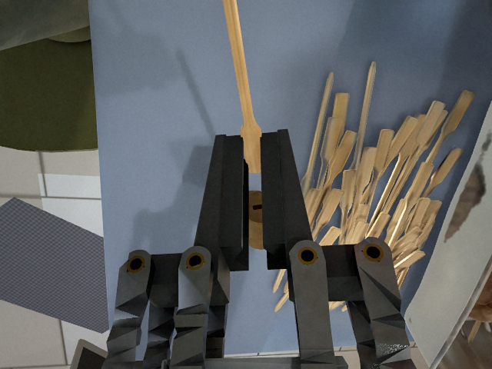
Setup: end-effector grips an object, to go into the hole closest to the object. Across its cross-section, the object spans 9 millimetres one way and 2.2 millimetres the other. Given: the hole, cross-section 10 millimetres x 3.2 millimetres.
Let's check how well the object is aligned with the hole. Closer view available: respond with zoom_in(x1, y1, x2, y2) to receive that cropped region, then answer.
zoom_in(190, 80, 330, 220)
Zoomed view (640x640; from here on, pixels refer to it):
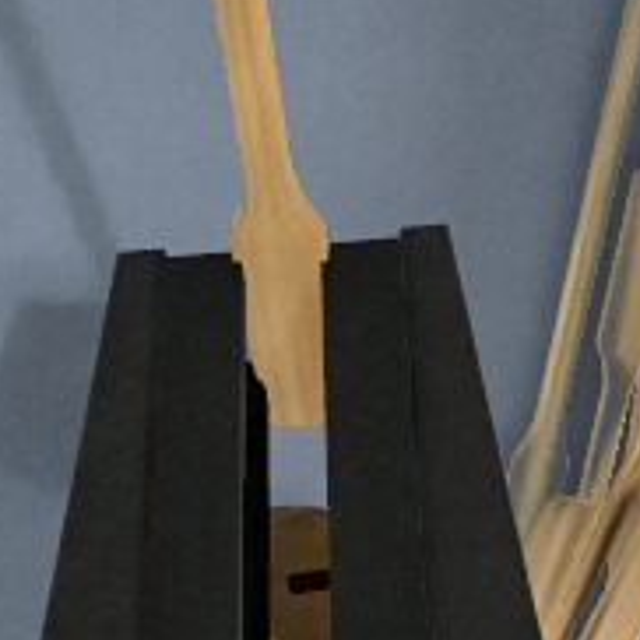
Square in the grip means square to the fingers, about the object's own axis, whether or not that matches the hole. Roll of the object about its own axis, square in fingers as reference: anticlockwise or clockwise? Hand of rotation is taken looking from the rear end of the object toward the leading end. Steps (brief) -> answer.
Across its leading end, its midline runs from (266, 416) to (349, 418)
Square in the fingers, that would run from (266, 420) to (349, 414)
So it's rolled about 7° clockwise
=> Clockwise
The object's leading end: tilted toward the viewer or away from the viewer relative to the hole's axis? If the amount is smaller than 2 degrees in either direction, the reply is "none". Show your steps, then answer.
Leading end at (307, 417)
50 mm back along its center line: (246, 38)
If it were straight, that would be at (307, 10)
The difference has a component of 24.1 px toward the viewer
At about 6.97 px/mm, that's 24.1 / 6.97 = 3.5 mm
Its rear end leans asin(3.5 / 50) = 4° that way, so its leading end points away from the viewer
=> Away
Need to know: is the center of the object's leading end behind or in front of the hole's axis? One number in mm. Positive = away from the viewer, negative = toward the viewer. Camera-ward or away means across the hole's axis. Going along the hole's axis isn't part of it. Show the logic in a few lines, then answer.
Leading end at (307, 417), hole at (327, 578)
Gap along the axis ≈ 29.3 mm
Pushed straight in, it lands at (307, 580)
Its miss has a component of 1.8 px toward the viewer
Scale that way ≈ 6.6 px/mm
Offset = 1.8 / 6.6 = 0.3 mm
=> -0.3
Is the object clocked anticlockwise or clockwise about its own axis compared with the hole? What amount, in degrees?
17 degrees clockwise
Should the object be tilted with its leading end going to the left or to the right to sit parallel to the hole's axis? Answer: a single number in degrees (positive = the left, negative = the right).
+6
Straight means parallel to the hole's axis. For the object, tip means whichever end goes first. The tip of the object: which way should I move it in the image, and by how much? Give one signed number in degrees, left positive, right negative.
6°
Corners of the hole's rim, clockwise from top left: (285, 574), (364, 562), (370, 582), (289, 595)
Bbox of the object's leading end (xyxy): [265, 408, 350, 426]
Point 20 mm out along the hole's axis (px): (329, 472)
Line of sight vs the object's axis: 39 degrees
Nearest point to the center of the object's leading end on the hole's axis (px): (330, 415)
